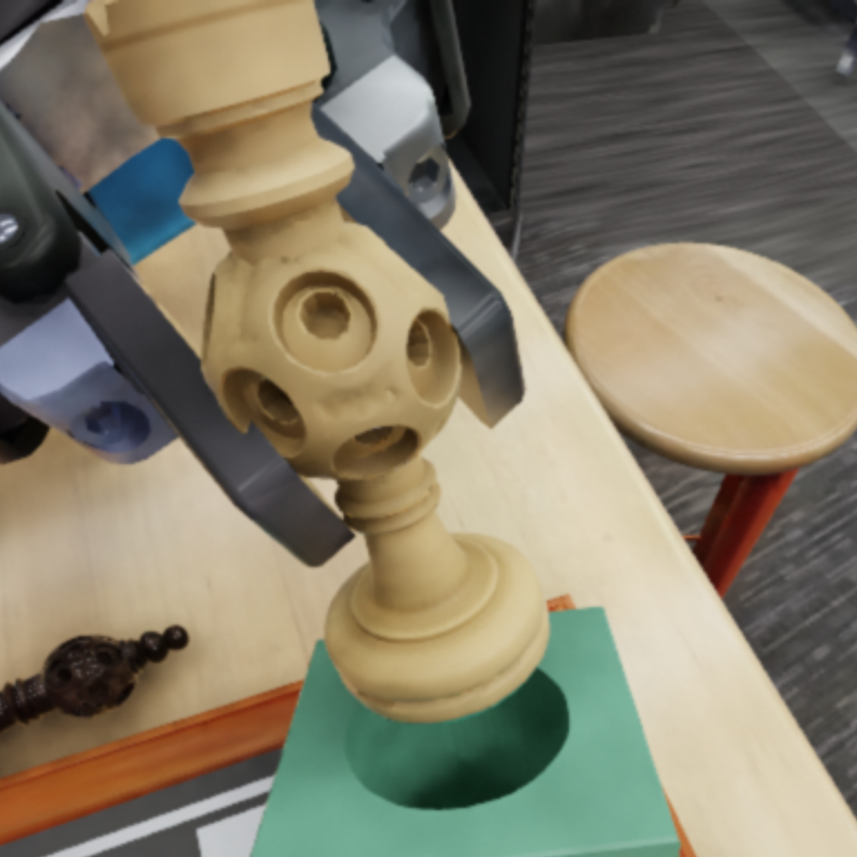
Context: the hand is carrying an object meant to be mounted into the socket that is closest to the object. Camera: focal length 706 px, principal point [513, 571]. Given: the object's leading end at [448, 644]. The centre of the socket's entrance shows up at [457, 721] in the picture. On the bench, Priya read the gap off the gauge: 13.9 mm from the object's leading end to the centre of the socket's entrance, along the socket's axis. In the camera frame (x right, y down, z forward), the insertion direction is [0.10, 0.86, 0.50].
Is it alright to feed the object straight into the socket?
Not yet. Swing the object's back end 7.5° to the right and 9.0° further from the camera, pivoting on its leading end. Then slide it straight in.
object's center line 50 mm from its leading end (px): [318, 297]
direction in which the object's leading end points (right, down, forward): [0.20, 0.75, 0.64]
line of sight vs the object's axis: 46.5°
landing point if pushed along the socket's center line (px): [461, 717]
